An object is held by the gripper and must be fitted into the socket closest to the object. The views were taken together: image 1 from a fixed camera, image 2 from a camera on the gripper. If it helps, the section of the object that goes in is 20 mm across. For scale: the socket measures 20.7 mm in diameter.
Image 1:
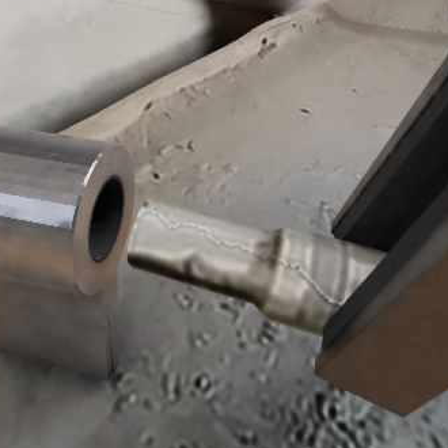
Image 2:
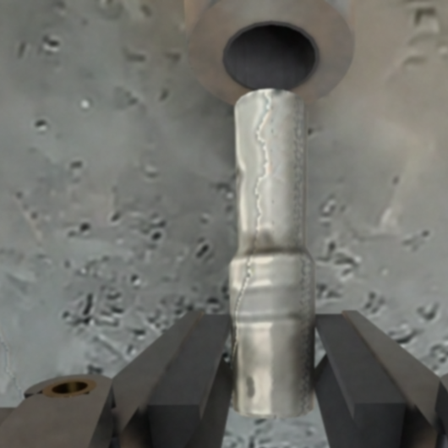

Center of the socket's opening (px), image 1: (107,218)
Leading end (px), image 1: (139,231)
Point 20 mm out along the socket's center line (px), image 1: (182,231)
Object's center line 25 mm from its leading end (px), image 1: (234,258)
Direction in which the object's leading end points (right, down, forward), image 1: [-0.96, -0.23, 0.17]
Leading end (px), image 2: (271,107)
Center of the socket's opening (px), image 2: (271,60)
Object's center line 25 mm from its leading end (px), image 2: (272,219)
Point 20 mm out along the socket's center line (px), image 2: (273,152)
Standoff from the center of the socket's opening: 8.7 mm
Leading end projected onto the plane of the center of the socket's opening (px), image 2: (270,68)
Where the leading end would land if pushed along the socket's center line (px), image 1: (108,225)

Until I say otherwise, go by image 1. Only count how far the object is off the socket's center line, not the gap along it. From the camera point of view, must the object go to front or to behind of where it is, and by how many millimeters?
To front, 1.5 mm

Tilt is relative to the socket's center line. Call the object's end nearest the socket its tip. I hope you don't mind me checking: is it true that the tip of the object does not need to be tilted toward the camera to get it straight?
Yes

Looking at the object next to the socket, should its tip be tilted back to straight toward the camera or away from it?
Its tip should be tilted back away from the camera.

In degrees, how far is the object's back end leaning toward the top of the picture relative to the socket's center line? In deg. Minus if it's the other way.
-5.4
